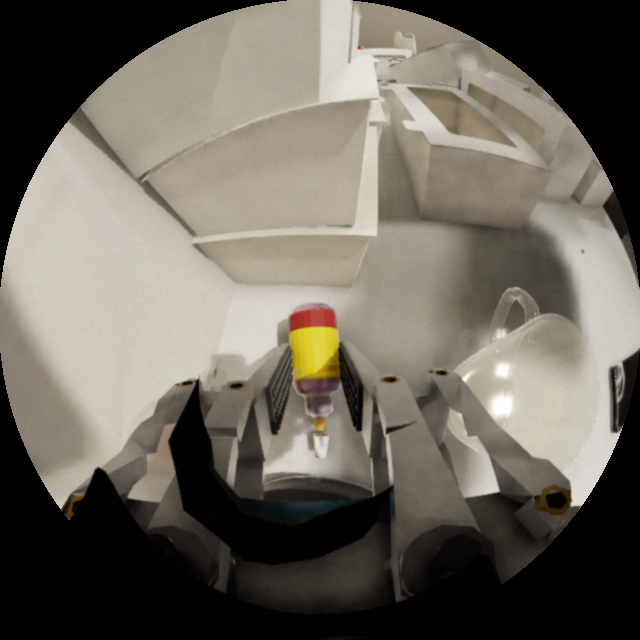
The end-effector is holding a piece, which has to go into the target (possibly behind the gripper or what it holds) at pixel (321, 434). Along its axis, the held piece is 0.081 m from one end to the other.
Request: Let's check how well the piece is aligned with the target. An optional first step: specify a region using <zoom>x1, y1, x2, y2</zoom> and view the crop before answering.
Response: <zoom>290, 390, 390, 490</zoom>
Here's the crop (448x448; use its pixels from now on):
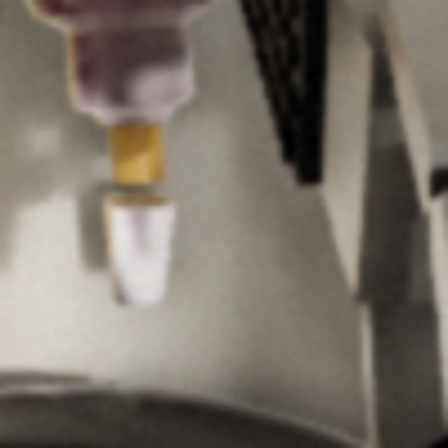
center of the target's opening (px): [139, 200]
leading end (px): [139, 178]
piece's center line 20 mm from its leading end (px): [128, 43]
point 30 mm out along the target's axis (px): [141, 8]
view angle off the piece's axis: 78 degrees
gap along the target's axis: 5 mm
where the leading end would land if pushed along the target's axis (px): [138, 214]
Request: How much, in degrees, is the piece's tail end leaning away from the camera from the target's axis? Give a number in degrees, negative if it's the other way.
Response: 2
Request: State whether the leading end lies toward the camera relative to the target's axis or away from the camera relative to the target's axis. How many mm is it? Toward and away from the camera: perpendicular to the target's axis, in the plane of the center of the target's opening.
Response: Hard to tell from this view: probably between 10 mm toward and 2 mm away. A closer look or another angle would help.
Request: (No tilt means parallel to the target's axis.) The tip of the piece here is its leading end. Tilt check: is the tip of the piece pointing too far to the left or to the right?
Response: right
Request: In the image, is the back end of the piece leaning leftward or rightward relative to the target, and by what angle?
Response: Leftward, 5°
